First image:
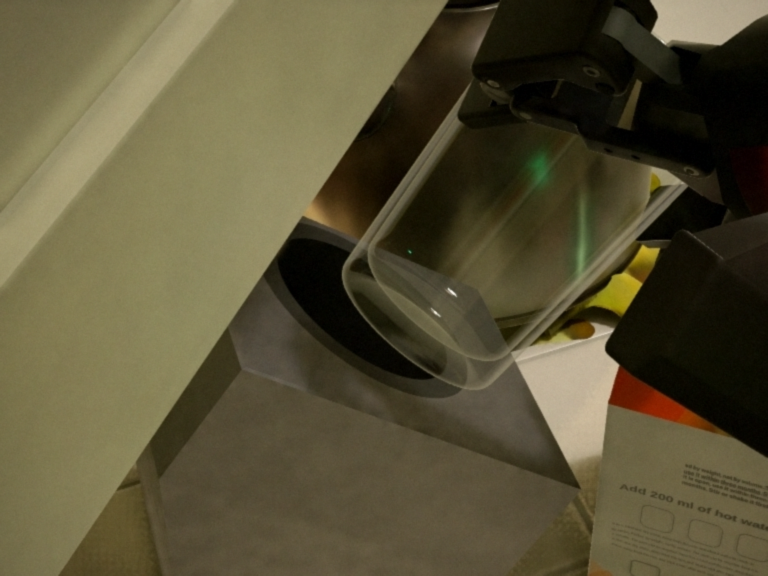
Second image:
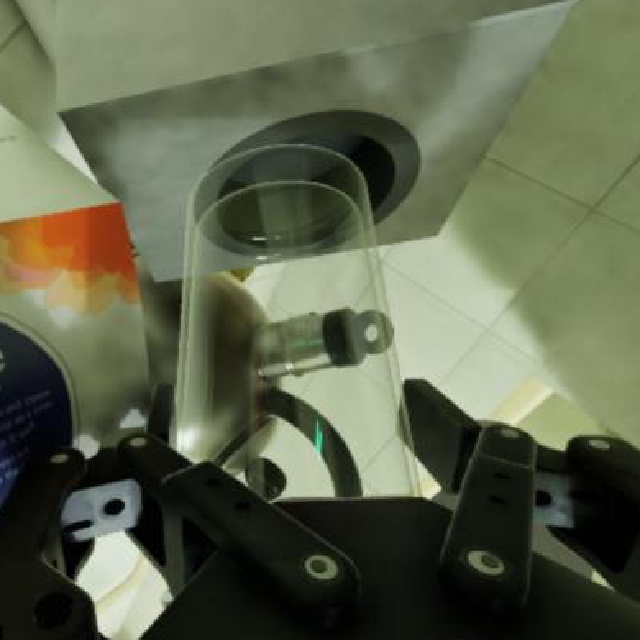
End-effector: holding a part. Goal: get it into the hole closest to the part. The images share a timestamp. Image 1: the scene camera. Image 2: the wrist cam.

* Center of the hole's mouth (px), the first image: [363, 307]
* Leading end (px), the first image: [412, 330]
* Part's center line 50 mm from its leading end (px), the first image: [498, 226]
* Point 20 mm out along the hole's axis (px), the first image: [394, 267]
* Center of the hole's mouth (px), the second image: [302, 200]
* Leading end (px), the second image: [274, 197]
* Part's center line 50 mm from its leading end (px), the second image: [280, 318]
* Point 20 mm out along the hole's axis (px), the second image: [309, 241]
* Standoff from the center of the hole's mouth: 7 mm
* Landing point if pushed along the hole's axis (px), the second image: [271, 183]
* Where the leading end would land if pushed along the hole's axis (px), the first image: [401, 343]
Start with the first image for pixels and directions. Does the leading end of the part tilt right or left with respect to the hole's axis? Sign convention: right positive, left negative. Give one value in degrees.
-1
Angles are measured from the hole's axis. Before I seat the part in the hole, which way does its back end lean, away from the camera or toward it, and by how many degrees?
Away from the camera, by 6 degrees.
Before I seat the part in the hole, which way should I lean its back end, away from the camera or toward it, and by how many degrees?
Toward the camera, by 6 degrees.
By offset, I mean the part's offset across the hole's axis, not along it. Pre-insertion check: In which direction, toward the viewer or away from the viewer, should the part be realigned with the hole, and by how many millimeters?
Away from the viewer, 4 mm
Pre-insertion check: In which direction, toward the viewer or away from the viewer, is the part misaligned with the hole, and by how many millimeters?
Toward the viewer, 4 mm
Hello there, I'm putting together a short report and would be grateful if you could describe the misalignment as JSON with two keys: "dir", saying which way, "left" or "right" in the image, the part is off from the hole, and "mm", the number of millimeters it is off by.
{"dir": "right", "mm": 19}
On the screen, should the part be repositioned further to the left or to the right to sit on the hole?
It should be repositioned further to the left.
